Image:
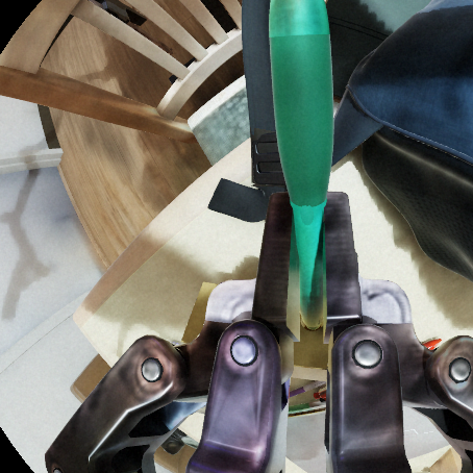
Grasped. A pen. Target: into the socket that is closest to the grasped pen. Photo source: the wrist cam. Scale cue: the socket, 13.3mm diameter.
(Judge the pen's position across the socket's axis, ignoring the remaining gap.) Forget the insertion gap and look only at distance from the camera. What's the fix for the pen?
Move it away from the camera.
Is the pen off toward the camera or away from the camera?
toward the camera
